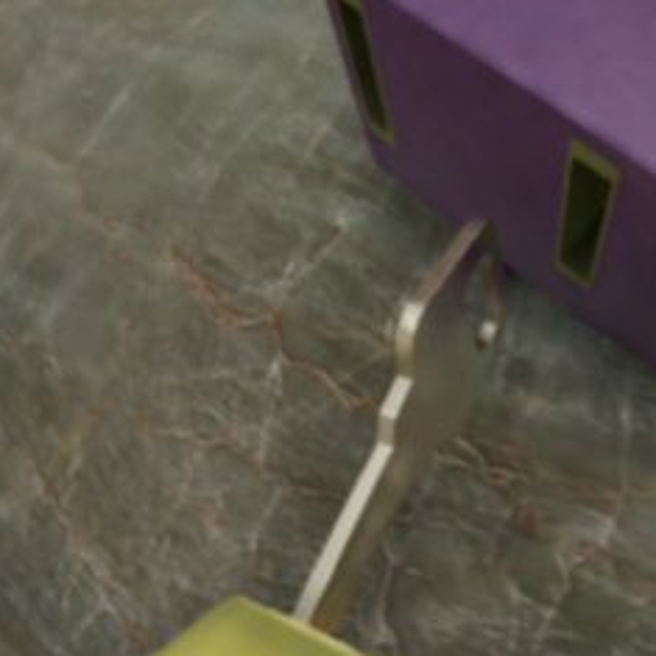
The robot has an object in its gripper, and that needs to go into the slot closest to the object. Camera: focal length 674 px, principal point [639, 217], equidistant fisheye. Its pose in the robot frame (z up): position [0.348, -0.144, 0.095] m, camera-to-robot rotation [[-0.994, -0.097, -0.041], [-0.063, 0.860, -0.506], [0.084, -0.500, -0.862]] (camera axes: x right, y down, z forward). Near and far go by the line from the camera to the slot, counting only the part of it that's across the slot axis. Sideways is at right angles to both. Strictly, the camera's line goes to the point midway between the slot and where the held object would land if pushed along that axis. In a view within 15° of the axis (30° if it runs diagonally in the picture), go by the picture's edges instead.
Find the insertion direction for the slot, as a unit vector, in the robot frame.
[-0.50, -0.86, 0.00]
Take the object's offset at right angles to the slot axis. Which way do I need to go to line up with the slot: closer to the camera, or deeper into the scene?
Deeper into the scene.
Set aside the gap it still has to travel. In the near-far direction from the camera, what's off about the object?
It's too near the camera.
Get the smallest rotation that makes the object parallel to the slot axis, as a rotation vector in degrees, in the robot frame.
[-9, 6, -16]
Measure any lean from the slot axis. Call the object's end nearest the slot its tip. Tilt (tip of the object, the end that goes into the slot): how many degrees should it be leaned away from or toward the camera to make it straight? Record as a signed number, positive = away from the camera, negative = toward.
-16°
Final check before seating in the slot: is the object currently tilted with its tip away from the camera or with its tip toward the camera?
It is tilted with its tip 16° away from the camera.
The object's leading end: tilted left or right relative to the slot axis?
Left
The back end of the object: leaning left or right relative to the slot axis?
Right
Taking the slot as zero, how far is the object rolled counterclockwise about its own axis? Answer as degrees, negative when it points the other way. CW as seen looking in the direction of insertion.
11
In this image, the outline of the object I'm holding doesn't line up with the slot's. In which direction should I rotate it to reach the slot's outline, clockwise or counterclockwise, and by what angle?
Clockwise, 11°.
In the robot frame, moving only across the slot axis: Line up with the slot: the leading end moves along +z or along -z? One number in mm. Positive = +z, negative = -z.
-6
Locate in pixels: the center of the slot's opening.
[581, 227]
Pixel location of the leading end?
[497, 266]
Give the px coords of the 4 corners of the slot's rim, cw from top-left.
[572, 155], [612, 182], [587, 281], [558, 260]
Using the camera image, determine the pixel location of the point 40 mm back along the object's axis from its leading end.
[327, 596]
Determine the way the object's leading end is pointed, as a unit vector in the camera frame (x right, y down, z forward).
[0.29, -0.70, 0.65]
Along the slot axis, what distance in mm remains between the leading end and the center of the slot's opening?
12 mm
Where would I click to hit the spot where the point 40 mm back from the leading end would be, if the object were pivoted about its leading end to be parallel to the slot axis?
[267, 541]
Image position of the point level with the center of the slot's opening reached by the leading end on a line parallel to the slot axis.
[563, 191]
